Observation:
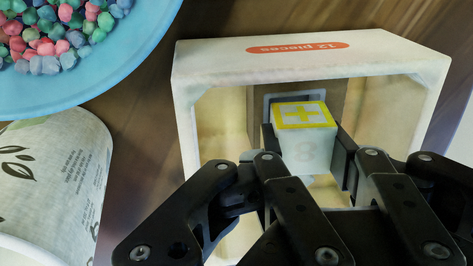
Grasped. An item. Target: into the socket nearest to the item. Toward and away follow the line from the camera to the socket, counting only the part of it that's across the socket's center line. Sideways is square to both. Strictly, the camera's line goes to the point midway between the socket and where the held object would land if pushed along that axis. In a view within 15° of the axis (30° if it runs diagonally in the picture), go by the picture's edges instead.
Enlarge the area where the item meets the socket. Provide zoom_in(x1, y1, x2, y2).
zoom_in(260, 70, 360, 170)
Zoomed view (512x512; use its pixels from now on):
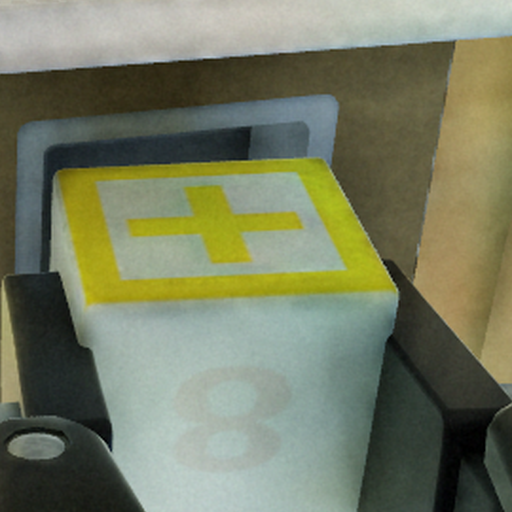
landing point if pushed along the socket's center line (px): [165, 253]
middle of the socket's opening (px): [169, 253]

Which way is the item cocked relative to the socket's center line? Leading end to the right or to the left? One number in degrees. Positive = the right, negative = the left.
7

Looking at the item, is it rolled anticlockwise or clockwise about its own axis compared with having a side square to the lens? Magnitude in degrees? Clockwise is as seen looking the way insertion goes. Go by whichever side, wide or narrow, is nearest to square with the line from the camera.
19 degrees clockwise

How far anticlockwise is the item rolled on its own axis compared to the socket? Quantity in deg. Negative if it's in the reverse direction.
0

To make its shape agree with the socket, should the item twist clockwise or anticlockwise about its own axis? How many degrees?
0 degrees
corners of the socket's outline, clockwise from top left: [43, 143], [311, 120], [281, 352], [37, 376]
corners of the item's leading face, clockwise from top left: [51, 163], [326, 153], [295, 379], [45, 388]
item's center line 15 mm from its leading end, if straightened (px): [221, 347]
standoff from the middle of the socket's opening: 5.3 mm
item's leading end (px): [179, 276]
